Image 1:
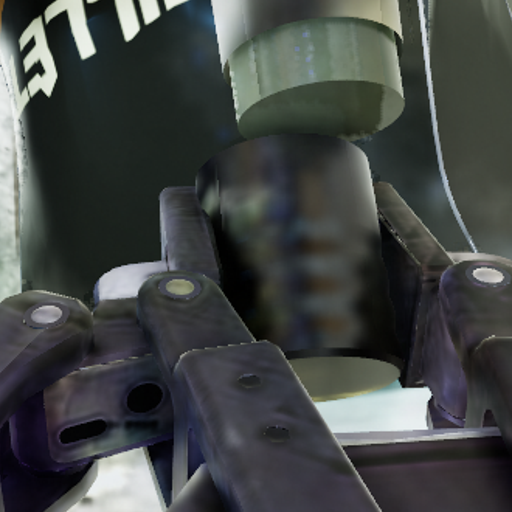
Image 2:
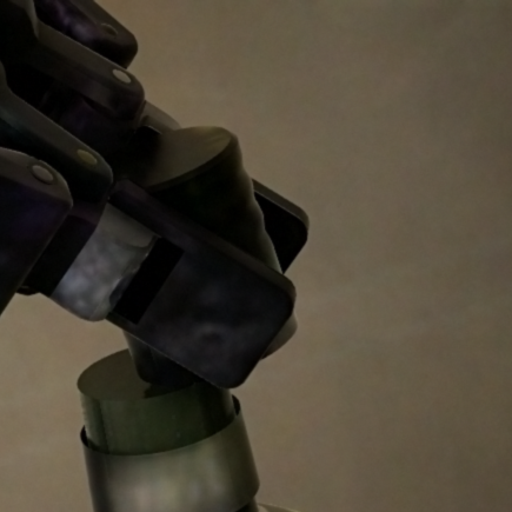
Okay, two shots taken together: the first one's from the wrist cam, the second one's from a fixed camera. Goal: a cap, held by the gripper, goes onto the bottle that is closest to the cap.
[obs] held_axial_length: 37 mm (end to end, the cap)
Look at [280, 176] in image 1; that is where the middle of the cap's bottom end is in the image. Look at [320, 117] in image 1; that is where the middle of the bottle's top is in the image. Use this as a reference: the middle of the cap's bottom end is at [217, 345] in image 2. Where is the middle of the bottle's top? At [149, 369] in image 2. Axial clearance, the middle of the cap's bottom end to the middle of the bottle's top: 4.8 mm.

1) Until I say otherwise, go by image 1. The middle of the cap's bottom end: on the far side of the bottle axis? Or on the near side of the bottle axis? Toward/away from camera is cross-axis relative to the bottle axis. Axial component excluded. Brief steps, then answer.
Image 1: leading end at [280, 176], bottle at [320, 117]
Image 2: leading end at [217, 345], bottle at [149, 369]
Let g be the gap along the axis, d the offset away from image 1's camera, and s the offset to the right in image 1
s ≈ -7.9 mm
In image 1 it looks 9.4 mm out along the axis: 0.92 g + 0.4 d + 0.01 s = 9.4
In image 2 it looks 13.0 mm across the axis (right is positive): 1.0 d - 0.02 s = 13.0
Solving: g = 4.7 mm, d = 12.8 mm
Answer: far side
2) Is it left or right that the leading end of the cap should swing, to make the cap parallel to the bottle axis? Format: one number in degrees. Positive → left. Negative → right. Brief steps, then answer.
Leading end at [280, 176]
30 mm back along its center line: [301, 338]
If it were straight, that would be at [301, 343]
The difference has a component of 1.5 px right
At about 6.11 px/mm, that's 1.5 / 6.11 = 0.2 mm
Its tail end leans asin(0.2 / 30) = 0° that way
Answer: 0
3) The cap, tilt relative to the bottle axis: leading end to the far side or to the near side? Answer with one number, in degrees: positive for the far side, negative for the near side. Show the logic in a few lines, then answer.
If it were straight, the cap would be seen about 70° from end-on
It's seen about 63° from end-on
Its tail end leans 70 - 63 = 7° to the near side, so its leading end points to the far side
Answer: 7
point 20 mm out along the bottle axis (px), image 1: [336, 231]
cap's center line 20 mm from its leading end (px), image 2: [183, 247]
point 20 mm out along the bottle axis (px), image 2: [128, 269]
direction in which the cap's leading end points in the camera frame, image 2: [0.31, 0.89, 0.33]
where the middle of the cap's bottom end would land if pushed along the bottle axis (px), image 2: [222, 369]
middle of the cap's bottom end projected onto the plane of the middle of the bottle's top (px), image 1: [277, 152]
